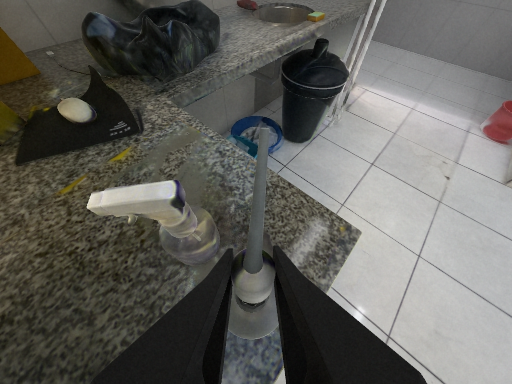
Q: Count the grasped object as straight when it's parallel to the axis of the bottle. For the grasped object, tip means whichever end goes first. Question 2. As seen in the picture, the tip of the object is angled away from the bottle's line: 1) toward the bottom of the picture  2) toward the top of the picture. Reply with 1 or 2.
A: 1

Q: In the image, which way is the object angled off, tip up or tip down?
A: Tip down

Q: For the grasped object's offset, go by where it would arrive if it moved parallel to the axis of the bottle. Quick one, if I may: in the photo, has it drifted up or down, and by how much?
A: Up, 5.0 mm

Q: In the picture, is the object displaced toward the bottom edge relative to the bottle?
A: No

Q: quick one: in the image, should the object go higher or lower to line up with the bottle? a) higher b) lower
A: b
